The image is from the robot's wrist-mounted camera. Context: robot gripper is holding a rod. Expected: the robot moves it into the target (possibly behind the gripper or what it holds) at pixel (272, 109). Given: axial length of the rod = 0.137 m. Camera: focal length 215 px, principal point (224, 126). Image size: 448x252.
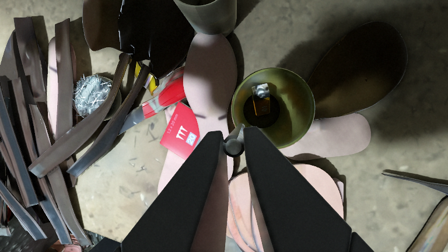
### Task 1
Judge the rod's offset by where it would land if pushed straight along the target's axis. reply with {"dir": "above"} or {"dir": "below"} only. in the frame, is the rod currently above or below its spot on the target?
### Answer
{"dir": "below"}

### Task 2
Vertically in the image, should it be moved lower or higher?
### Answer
Higher

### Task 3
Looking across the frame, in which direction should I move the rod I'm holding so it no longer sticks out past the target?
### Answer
To the right.

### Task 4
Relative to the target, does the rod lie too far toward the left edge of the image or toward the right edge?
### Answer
It lies too far toward the left edge.
